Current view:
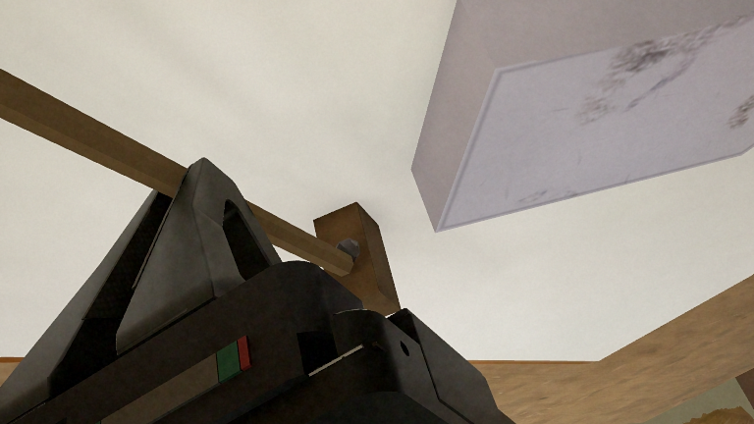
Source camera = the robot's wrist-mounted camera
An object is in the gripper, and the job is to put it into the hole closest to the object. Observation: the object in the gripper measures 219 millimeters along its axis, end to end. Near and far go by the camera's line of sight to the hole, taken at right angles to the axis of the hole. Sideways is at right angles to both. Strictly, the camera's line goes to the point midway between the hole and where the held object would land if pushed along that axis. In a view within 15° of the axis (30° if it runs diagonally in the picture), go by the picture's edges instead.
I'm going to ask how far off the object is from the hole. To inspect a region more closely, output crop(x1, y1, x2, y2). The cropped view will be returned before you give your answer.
crop(300, 220, 400, 320)
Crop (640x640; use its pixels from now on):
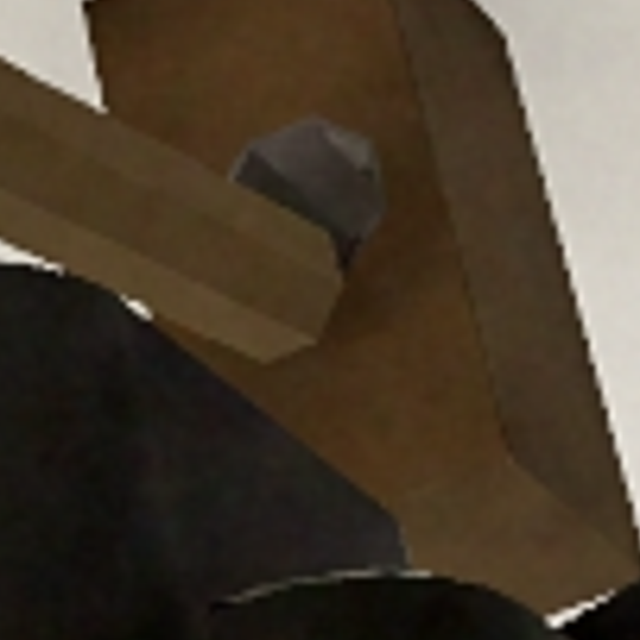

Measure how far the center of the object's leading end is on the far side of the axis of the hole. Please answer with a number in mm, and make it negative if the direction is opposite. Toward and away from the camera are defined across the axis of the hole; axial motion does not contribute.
-6.4

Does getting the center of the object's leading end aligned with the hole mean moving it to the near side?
no

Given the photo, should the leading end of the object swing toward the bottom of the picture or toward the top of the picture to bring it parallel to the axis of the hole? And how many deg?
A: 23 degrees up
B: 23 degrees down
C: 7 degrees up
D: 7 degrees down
D

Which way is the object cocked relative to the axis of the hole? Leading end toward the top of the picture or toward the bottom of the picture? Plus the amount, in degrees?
up, 7 degrees

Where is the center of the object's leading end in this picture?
[273, 286]

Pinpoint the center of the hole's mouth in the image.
[298, 205]

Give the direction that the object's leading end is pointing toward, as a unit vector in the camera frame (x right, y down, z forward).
[0.42, 0.30, 0.86]
